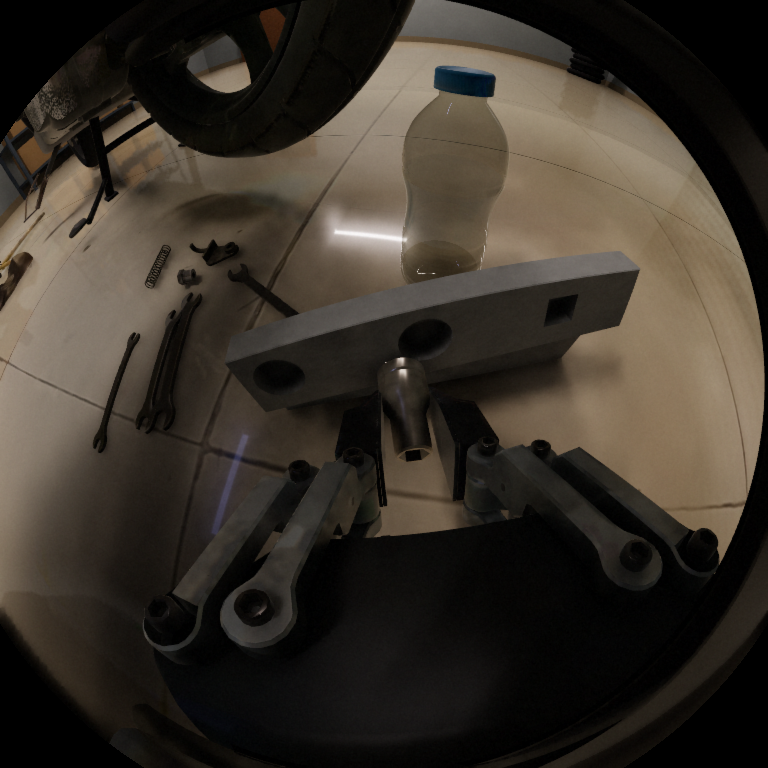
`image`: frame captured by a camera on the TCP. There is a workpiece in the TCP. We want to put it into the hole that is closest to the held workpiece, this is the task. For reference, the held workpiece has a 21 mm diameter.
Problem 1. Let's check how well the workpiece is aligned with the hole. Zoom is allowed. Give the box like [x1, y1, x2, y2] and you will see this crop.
[290, 260, 520, 490]
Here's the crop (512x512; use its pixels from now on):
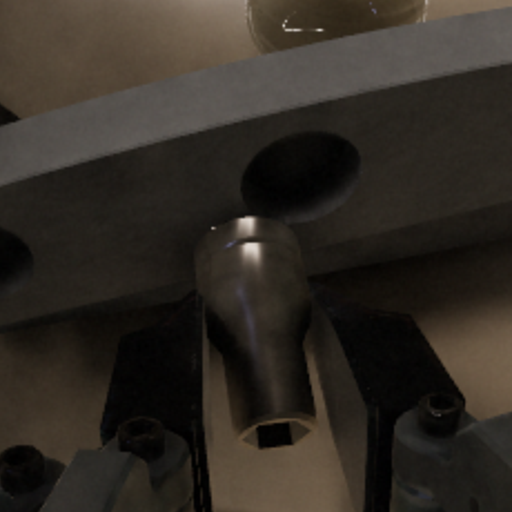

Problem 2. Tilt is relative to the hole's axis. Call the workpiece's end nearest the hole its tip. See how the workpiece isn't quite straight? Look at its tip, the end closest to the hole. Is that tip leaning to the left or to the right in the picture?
Right

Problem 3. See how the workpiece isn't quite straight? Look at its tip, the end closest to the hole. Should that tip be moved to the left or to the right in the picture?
Left

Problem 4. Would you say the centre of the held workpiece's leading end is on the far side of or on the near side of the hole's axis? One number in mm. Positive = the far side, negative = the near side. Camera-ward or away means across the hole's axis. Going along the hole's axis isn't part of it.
12.0

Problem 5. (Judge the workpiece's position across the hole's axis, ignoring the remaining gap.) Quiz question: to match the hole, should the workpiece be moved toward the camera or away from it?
Toward it

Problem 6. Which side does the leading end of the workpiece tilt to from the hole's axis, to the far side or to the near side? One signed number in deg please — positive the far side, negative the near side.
-1

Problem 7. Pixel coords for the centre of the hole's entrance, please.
(302, 180)

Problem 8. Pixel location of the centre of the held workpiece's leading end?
(245, 244)

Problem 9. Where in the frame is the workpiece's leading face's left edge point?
(197, 256)

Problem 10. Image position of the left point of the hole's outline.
(242, 198)

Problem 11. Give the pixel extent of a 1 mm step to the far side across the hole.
3.7

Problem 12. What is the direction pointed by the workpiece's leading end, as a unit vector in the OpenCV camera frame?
[-0.10, -0.79, 0.60]

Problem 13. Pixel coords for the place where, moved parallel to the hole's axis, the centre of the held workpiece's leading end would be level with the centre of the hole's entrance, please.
(244, 240)

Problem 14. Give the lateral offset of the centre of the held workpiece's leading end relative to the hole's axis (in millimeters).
18.8
